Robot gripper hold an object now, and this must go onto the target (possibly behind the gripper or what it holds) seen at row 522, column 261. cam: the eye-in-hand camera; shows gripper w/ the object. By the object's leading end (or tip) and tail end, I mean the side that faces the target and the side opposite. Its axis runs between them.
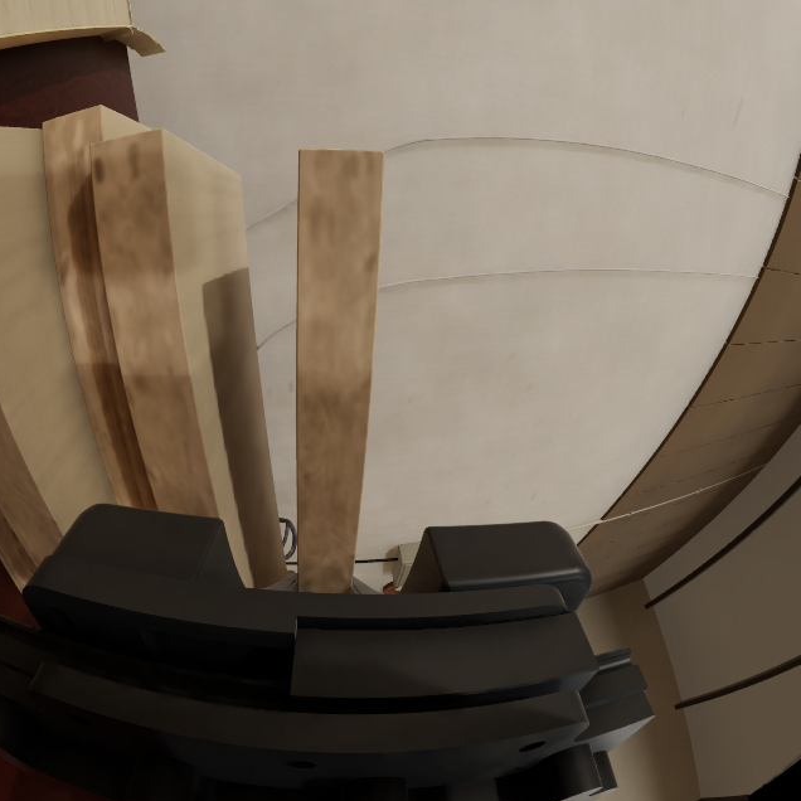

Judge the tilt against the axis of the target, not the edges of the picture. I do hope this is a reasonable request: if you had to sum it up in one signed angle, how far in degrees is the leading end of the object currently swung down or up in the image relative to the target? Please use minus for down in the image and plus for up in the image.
+7.1°

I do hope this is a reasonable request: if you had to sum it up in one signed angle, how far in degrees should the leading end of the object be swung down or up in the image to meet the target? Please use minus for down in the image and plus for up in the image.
-7.1°

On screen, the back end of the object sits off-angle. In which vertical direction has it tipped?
Down
